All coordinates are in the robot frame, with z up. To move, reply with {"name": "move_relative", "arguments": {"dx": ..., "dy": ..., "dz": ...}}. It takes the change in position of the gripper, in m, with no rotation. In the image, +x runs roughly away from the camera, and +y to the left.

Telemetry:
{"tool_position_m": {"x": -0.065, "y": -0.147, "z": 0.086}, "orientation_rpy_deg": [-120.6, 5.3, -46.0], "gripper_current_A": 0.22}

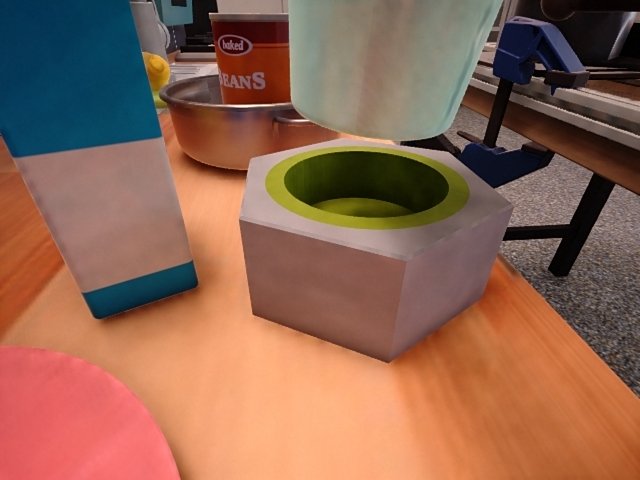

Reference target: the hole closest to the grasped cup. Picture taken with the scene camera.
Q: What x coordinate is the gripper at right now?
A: -0.065 m

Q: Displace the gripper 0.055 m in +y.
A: {"name": "move_relative", "arguments": {"dx": 0.000, "dy": 0.055, "dz": 0.000}}
